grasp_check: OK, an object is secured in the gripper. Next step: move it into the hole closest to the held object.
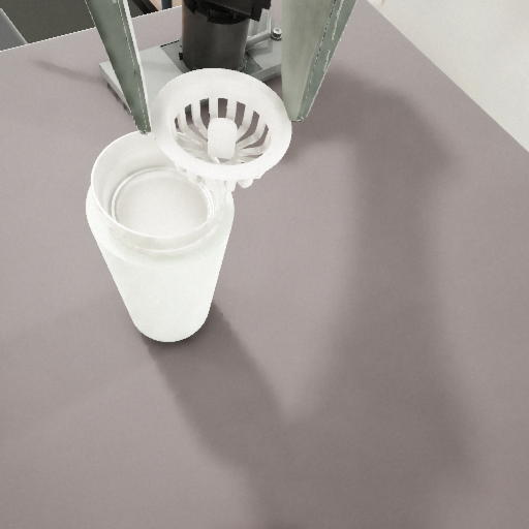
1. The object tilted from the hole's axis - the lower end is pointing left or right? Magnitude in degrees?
3° right
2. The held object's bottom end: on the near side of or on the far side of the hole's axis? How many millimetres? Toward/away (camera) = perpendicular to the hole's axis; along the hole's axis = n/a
2 mm to the near side
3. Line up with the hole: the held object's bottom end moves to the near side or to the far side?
Far side
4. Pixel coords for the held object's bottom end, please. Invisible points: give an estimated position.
(220, 155)
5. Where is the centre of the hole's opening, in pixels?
(161, 179)
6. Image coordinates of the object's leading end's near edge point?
(220, 194)
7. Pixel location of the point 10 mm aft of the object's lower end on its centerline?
(222, 135)
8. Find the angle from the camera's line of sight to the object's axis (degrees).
39
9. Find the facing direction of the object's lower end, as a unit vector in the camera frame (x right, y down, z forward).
[-0.16, 0.38, 0.91]
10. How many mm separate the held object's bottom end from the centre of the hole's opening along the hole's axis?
20 mm
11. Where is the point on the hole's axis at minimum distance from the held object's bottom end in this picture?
(159, 144)
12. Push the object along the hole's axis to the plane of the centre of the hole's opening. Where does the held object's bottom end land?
(215, 189)
